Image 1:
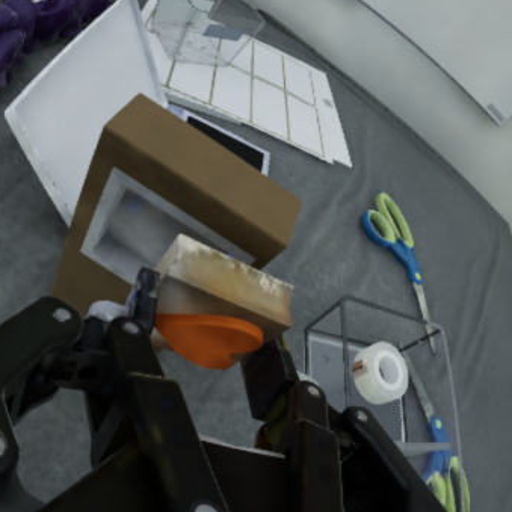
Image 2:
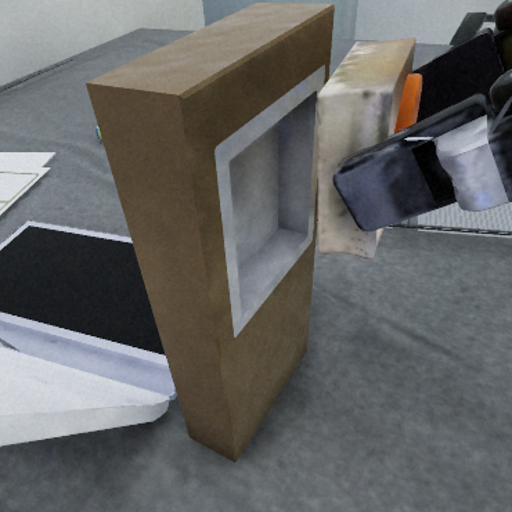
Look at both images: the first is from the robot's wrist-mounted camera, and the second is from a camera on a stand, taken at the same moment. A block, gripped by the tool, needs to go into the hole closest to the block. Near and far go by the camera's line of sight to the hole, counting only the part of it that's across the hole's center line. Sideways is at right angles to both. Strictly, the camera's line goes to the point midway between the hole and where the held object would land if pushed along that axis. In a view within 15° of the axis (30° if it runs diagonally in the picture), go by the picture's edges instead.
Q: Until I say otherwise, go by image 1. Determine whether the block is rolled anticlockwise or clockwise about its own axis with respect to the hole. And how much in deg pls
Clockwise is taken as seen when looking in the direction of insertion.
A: 0°
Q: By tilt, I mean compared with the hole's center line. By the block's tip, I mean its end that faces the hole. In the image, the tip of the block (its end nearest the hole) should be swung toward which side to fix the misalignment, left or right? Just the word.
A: right
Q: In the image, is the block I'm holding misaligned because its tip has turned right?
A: No
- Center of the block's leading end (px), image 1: (208, 292)
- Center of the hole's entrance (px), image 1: (155, 255)
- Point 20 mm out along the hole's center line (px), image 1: (135, 291)
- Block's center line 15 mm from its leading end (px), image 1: (202, 324)
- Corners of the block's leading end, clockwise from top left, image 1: (179, 231), (294, 286), (230, 336), (134, 296)
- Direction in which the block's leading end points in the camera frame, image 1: [0.13, -0.72, 0.68]
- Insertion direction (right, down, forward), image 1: [0.30, -0.68, 0.67]
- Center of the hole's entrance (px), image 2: (277, 207)
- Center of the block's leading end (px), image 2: (335, 150)
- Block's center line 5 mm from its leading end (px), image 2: (351, 150)
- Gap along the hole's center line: 8.4 mm
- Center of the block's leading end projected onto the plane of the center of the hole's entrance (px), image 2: (312, 146)
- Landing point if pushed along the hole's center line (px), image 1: (215, 276)
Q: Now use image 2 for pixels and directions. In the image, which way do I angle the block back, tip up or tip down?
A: Tip up
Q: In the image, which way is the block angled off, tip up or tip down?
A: Tip down
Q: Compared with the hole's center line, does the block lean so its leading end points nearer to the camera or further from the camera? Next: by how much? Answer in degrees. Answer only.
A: Nearer, 6°
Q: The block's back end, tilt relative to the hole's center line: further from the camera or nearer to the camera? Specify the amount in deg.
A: Further, 6°
